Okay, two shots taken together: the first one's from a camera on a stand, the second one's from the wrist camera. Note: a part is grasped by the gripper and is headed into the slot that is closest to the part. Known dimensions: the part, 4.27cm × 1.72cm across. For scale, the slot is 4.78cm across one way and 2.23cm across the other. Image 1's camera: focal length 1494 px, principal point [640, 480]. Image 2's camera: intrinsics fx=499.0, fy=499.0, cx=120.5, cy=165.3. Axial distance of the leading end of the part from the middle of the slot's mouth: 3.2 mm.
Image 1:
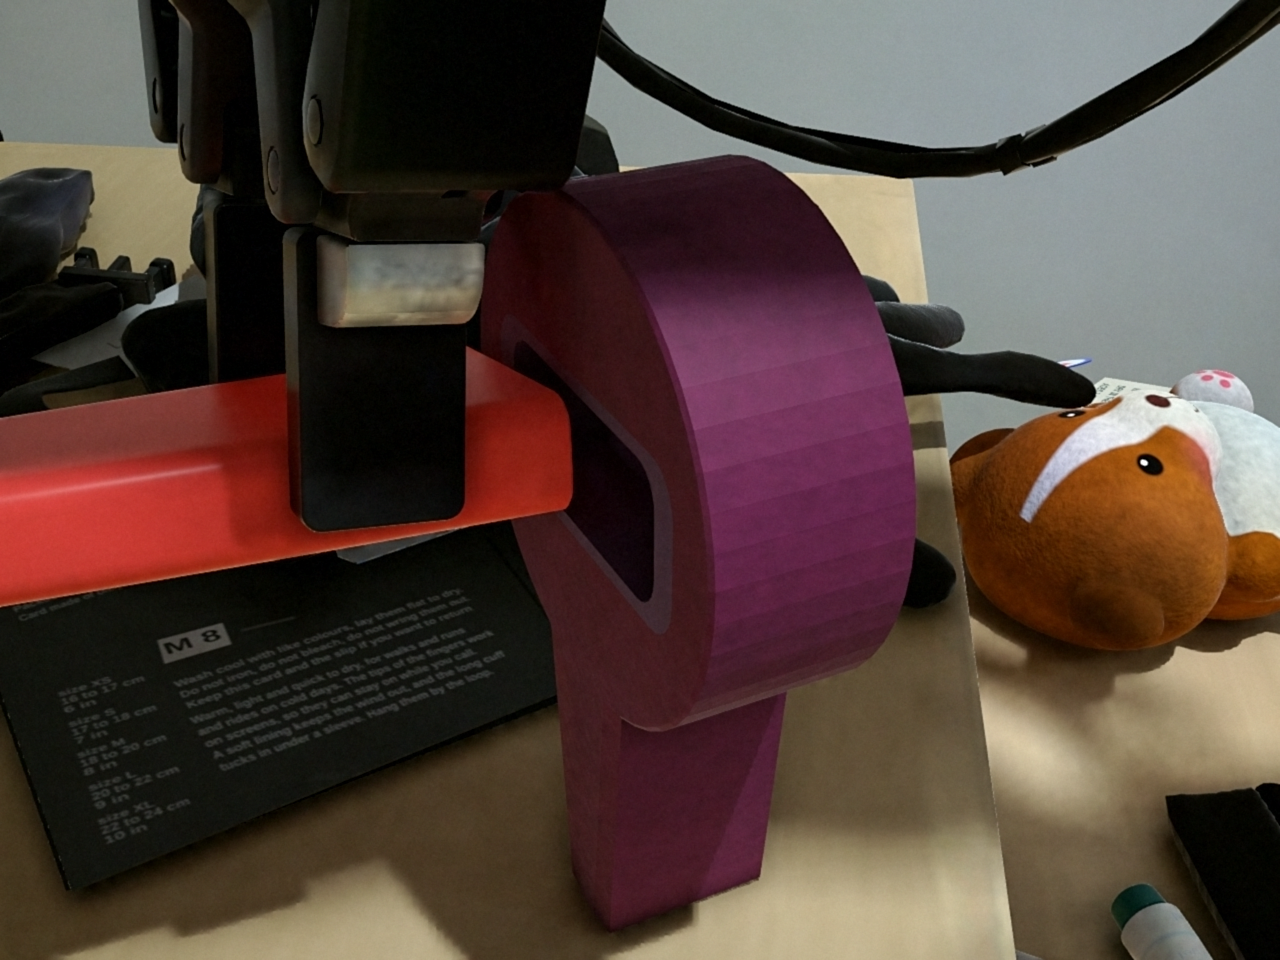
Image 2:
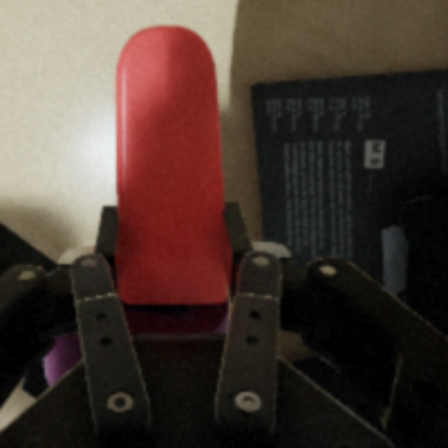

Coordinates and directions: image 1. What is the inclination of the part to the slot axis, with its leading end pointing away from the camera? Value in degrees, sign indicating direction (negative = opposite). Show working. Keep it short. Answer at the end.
If it were straight, the part would be seen about 72° from end-on
It's seen about 69° from end-on
Its back end leans 72 - 69 = 3° closer to the camera, so its leading end points farther from the camera
Final answer: +3
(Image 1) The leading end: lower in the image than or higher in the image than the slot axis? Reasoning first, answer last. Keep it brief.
Leading end at [514, 422], slot at [578, 464]
Gap along the axis ≈ 3.2 mm
Pushed straight in, it lands at [533, 418]
Its miss has a component of 55.1 px up in the image
Scale that way ≈ 6.83 px/mm
Offset = 55.1 / 6.83 = 8.1 mm
Final answer: Higher
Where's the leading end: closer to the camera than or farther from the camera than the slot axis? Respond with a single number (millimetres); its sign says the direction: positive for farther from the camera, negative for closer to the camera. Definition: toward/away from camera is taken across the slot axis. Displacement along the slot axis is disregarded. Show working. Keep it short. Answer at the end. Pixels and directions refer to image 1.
Image 1: leading end at [514, 422], slot at [578, 464]
Image 2: leading end at [173, 292], slot at [134, 295]
Let g be the gap along the axis, d the offset away from image 1's camera, and s the offset downward in image 1
s ≈ -8.1 mm
In image 1 it looks 7.9 mm out along the axis: 0.94 g + 0.35 d + 0.01 s = 7.9
In image 2 it looks 16.1 mm across the axis (right is positive): 0.97 d - 0.26 s = 16.1
Solving: g = 3.1 mm, d = 14.4 mm
Final answer: +14.4
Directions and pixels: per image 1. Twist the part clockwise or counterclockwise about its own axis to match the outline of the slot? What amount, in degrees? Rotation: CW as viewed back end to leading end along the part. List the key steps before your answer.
Across its leading end, its midline runs from [511, 366] to [517, 477]
Matched to the slot, that would run from [516, 370] to [512, 472]
So it's rolled about 13° counterclockwise
Final answer: 13° clockwise
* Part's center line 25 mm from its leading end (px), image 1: [352, 447]
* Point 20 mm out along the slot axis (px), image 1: [445, 496]
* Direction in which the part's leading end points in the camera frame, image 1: [0.89, -0.16, 0.43]
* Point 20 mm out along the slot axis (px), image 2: [133, 251]
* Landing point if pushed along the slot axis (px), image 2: [173, 299]
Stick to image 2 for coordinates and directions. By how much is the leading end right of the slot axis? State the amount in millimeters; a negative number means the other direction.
+16.2
